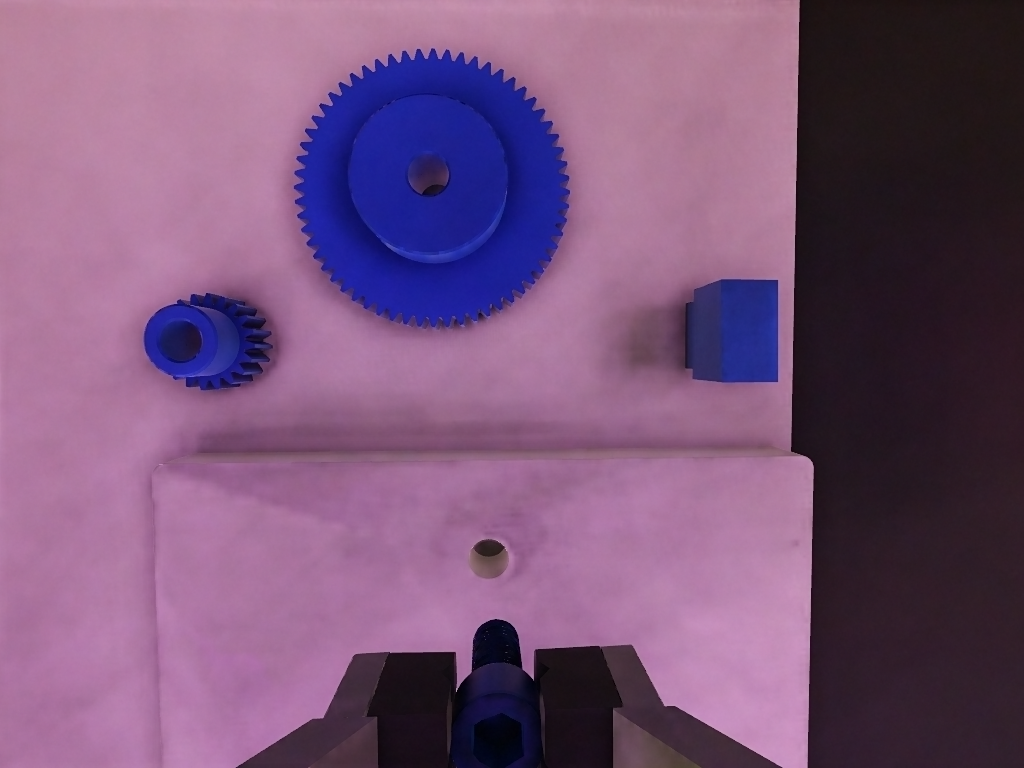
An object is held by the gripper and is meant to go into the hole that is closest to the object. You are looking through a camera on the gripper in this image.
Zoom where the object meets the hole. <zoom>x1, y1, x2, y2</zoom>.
<zoom>350, 488, 630, 768</zoom>
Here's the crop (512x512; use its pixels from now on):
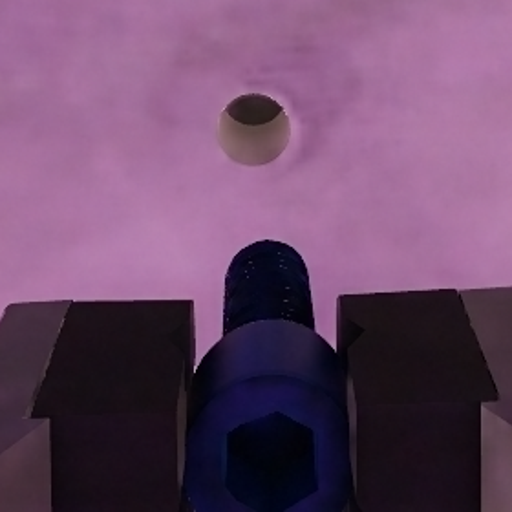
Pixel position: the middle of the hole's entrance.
(253, 129)
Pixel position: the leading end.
(266, 278)
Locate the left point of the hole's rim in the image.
(217, 130)
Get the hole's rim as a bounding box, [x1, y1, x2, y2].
[217, 94, 289, 164]
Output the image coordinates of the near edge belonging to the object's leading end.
(266, 236)
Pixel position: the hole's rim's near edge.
(253, 94)
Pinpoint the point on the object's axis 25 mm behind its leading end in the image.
(268, 443)
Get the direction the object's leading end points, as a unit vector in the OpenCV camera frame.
[-0.03, -0.01, 1.00]
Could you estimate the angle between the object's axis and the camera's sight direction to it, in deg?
26 degrees
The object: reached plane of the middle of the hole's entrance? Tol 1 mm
No
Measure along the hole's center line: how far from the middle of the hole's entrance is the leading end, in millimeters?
27.4 mm
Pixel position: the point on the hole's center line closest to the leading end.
(252, 232)
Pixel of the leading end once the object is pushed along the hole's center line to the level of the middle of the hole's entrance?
(264, 166)
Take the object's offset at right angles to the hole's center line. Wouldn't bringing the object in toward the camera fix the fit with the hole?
Yes
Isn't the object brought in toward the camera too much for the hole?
No
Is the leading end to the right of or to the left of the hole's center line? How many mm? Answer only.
Right, 1.4 mm
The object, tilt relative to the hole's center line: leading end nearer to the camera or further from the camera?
Further
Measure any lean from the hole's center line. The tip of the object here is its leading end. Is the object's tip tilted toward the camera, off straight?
No.
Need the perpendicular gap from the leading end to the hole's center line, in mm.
4.8 mm
